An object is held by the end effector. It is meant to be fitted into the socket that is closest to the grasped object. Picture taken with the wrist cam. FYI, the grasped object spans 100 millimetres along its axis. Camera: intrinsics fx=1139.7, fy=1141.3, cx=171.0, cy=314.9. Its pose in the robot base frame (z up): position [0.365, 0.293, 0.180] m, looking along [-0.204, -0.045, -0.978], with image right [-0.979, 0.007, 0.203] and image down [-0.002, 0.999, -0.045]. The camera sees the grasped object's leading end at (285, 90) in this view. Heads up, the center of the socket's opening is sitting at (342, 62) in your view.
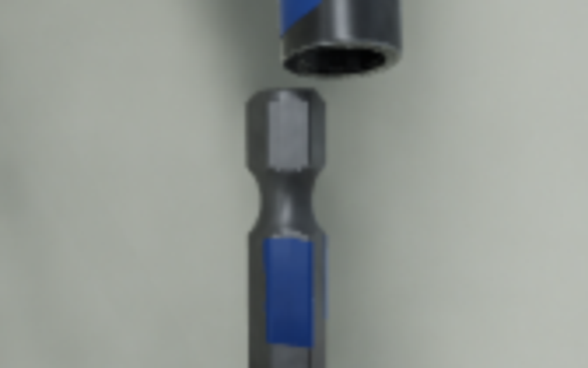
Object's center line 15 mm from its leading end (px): (286, 259)
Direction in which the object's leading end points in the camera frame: [-0.02, -0.99, -0.14]
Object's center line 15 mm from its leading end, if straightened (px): (289, 258)
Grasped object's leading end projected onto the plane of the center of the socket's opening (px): (285, 76)
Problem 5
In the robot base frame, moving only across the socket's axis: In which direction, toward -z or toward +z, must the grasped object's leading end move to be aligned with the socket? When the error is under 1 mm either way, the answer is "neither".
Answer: +z
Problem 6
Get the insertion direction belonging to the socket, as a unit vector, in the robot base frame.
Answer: [0.00, -1.00, -0.04]
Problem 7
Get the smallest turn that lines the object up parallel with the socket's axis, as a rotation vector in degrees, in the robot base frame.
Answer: [13, 0, -3]
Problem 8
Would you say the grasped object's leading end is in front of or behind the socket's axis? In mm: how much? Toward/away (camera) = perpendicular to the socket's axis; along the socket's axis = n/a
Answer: 3.3 mm behind
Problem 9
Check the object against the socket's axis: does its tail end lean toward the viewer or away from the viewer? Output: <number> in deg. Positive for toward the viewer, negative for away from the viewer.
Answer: -13
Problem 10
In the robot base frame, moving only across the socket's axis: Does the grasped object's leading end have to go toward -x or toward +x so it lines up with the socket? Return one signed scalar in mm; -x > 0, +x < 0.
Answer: 3.6
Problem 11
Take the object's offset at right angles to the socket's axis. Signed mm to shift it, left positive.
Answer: -4.9 mm
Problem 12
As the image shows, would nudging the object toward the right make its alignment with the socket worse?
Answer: No
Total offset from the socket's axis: 5.9 mm
